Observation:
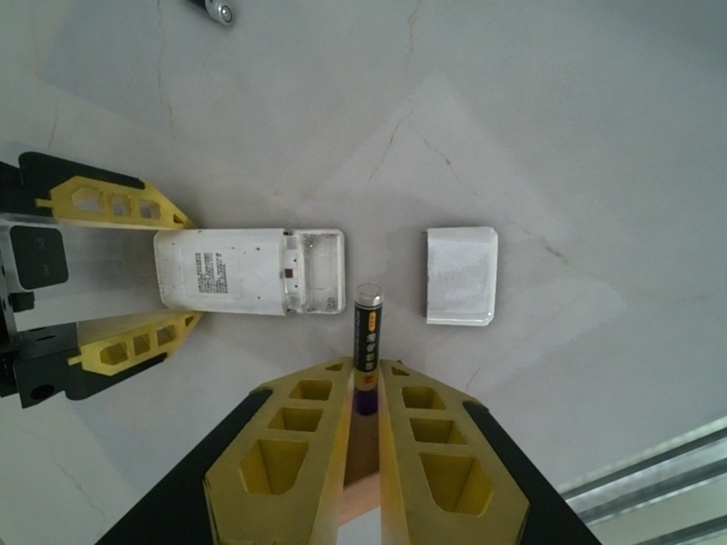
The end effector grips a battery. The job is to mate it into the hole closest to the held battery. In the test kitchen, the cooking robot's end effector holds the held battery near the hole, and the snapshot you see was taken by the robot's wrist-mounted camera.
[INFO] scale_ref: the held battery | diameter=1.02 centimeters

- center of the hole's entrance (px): (366, 401)
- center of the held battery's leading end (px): (364, 382)
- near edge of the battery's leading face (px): (366, 393)
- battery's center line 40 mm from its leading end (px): (368, 300)
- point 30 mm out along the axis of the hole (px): (361, 356)
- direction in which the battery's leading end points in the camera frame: [-0.03, 0.92, 0.40]
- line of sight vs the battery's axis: 39°
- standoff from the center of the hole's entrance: 16.3 mm
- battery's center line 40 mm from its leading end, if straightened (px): (355, 305)
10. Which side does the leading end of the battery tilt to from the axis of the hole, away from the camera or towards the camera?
towards
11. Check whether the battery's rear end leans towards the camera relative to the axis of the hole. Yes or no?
no
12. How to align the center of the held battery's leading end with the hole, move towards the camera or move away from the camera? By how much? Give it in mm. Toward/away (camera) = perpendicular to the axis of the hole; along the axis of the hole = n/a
away, 1.8 mm
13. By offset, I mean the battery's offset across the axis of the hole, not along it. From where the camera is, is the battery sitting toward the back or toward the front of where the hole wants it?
front
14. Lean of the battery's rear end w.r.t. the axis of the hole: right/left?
right
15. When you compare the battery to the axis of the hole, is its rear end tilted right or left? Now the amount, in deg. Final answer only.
right, 7°
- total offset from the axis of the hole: 1.8 mm
